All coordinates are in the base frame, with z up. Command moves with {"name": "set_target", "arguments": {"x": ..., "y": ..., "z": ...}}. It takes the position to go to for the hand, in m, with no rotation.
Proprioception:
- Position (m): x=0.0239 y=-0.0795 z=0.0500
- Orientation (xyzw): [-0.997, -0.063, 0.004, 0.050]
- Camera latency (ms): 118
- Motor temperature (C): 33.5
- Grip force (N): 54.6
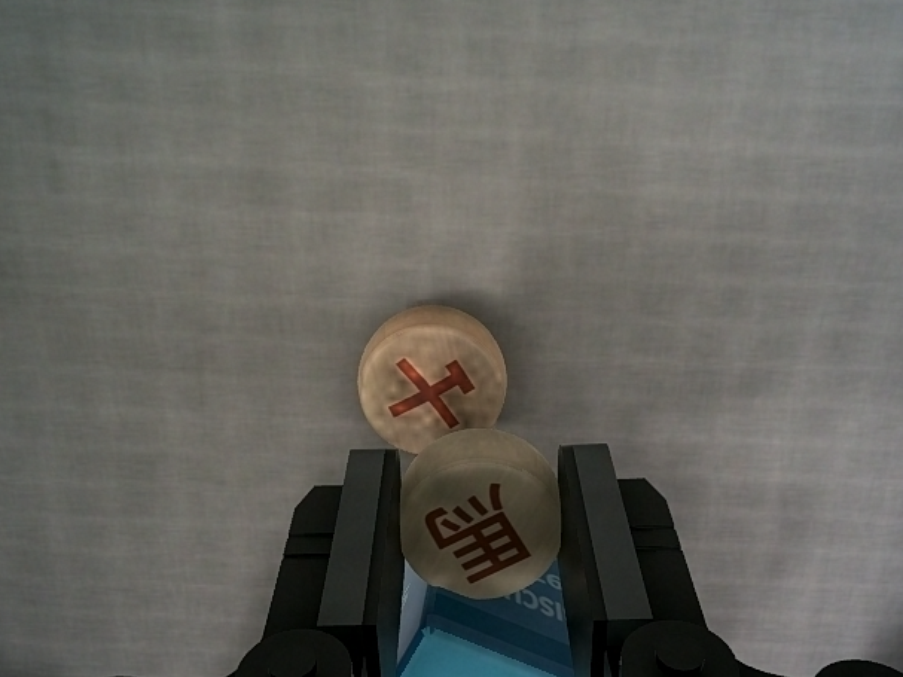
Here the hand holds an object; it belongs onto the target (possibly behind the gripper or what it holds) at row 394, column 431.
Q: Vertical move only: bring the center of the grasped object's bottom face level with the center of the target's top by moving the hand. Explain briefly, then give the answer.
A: Now at x=0.0239 y=-0.0795 z=0.0500
Move by x=0.0000 y=0.0000 z=-0.0158
x: 0.0239 + 0.0000 = 0.0239
y: -0.0795 + 0.0000 = -0.0795
z: 0.0500 - 0.0158 = 0.0342
Final answer: {"name": "set_target", "arguments": {"x": 0.0239, "y": -0.0795, "z": 0.0342}}

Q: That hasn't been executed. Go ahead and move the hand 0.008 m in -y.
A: {"name": "set_target", "arguments": {"x": 0.0239, "y": -0.0875, "z": 0.0500}}
